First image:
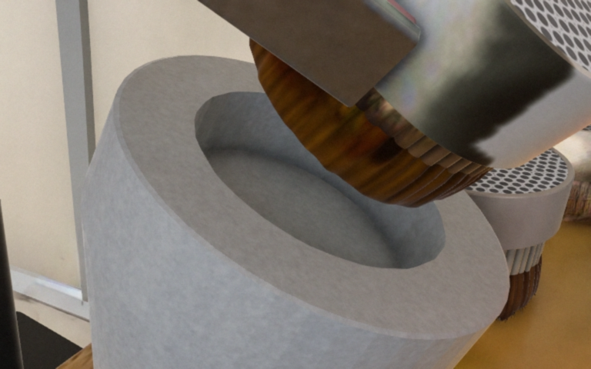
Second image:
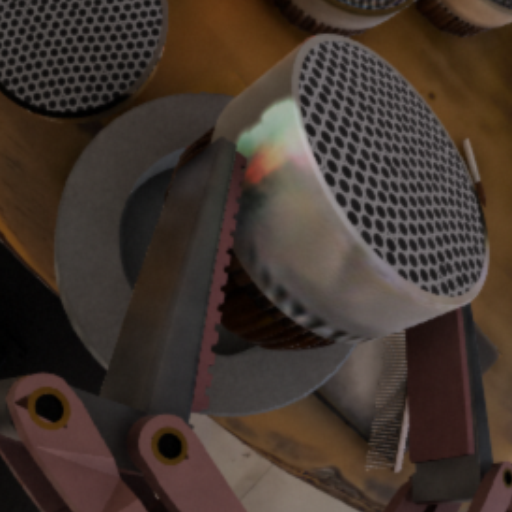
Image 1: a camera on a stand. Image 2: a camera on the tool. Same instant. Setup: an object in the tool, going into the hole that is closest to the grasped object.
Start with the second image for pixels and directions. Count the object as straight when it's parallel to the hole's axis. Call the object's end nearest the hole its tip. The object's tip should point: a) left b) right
b
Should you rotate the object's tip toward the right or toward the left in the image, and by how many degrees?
Toward the right, 18°
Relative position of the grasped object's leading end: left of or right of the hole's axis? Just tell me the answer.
right
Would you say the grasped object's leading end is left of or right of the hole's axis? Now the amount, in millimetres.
1.8 mm right
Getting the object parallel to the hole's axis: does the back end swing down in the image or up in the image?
down
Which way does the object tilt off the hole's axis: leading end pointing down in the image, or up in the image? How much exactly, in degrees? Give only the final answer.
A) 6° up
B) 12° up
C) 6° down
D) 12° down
D
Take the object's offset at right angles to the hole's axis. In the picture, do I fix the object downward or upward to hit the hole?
Fix it upward in the picture.
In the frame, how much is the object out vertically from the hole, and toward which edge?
4.0 mm, toward the bottom edge
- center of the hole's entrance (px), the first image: [325, 170]
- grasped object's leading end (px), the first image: [359, 87]
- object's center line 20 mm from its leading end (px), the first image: [412, 43]
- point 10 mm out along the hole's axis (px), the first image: [340, 143]
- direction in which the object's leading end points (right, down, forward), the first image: [-0.60, 0.47, 0.64]
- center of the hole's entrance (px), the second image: [230, 244]
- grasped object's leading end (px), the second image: [263, 239]
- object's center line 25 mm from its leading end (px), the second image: [319, 208]
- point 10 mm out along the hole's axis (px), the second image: [239, 239]
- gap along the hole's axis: 28.4 mm
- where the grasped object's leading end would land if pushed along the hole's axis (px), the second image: [234, 256]
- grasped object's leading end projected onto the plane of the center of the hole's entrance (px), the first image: [313, 168]
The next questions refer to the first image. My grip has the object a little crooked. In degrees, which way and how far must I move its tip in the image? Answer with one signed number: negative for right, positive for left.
-17°
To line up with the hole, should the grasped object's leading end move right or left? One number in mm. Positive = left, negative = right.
-3.2
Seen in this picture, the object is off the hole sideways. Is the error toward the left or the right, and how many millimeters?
Toward the left, 3.2 mm
